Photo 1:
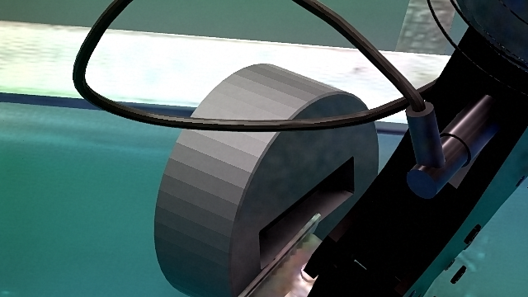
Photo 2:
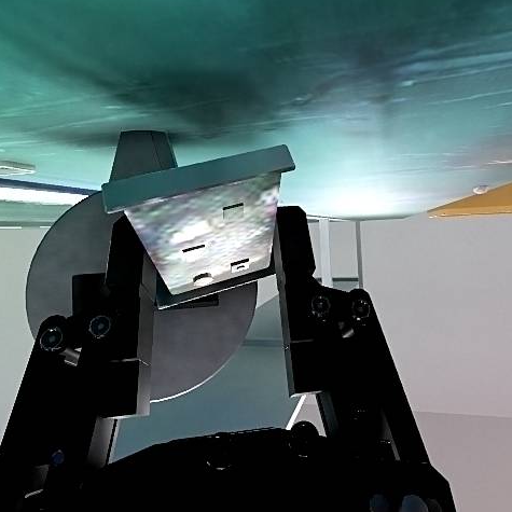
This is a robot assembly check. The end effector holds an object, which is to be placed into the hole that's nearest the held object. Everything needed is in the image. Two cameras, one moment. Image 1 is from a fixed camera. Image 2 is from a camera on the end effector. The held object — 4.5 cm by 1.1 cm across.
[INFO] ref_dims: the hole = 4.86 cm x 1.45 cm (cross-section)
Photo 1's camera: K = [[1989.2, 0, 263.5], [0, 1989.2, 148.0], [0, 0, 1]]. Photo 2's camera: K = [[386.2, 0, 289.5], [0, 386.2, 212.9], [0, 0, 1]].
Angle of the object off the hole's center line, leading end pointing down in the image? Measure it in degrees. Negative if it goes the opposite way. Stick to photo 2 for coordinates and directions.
26
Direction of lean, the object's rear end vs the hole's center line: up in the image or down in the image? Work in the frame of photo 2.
up
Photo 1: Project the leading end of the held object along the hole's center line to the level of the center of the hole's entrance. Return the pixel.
(258, 262)
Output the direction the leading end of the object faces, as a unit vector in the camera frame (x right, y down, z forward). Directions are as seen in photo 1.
[-0.77, -0.62, 0.18]
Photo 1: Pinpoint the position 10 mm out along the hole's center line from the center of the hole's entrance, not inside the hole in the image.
(334, 222)
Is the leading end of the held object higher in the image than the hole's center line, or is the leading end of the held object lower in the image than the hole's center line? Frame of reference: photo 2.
higher
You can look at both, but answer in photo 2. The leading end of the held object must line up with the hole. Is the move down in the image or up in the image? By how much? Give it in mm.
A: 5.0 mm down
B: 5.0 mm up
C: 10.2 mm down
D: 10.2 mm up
A
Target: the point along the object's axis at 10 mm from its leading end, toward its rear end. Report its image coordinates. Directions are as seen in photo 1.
(294, 288)
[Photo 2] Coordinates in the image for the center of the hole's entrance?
(147, 290)
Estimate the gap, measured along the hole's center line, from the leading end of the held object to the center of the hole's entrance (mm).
4.0
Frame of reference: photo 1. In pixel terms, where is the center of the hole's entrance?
(308, 211)
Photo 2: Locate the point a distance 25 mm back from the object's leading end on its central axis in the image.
(215, 247)
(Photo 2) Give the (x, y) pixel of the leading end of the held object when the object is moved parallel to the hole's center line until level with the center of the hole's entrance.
(220, 274)
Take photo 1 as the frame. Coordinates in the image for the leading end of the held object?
(268, 267)
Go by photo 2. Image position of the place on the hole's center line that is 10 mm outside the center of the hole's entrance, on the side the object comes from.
(143, 295)
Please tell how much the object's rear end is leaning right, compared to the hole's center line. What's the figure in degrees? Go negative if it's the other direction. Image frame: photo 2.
-5
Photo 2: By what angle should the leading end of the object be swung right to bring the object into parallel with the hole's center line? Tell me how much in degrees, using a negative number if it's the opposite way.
-5
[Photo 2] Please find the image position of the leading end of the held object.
(220, 276)
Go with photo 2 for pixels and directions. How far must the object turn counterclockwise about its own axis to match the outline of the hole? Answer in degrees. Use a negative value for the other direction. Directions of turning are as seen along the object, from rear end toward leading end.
-13
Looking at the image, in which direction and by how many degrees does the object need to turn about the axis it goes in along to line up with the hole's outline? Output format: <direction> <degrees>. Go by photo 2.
clockwise 13
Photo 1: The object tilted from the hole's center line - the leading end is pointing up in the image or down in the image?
up
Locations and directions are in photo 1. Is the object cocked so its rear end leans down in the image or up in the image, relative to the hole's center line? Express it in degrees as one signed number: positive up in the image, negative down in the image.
-16
